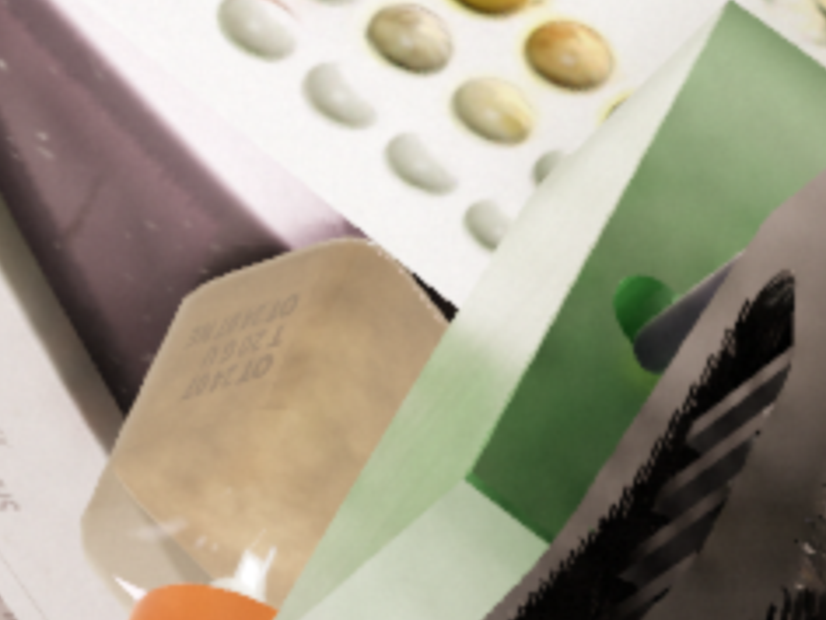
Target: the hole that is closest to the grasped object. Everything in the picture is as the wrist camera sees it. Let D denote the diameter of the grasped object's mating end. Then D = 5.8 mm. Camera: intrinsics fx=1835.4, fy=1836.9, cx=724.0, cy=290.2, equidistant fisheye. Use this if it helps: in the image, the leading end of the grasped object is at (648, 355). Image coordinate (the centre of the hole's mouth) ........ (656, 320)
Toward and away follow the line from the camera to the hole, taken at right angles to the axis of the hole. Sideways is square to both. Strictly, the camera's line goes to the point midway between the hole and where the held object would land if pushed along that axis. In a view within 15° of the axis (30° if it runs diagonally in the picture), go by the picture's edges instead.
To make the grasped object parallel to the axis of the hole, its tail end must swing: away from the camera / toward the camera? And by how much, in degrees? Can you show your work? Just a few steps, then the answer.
If it were straight, the grasped object would be seen about 49° from end-on
It's seen about 41° from end-on
Its tail end leans 49 - 41 = 8° toward the camera, so its leading end points away from the camera
So: 8° away
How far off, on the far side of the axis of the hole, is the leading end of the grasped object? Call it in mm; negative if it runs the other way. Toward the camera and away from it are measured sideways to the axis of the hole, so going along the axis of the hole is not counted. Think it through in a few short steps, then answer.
Leading end at (648, 355), hole at (656, 320)
Gap along the axis ≈ 0.6 mm
Pushed straight in, it lands at (644, 358)
Its miss has a component of 34.4 px toward the camera
Scale that way ≈ 7.21 px/mm
Offset = 34.4 / 7.21 = 4.8 mm
So: -4.8
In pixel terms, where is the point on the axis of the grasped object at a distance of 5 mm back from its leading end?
(680, 334)
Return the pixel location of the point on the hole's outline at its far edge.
(682, 298)
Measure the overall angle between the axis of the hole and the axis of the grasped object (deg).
9
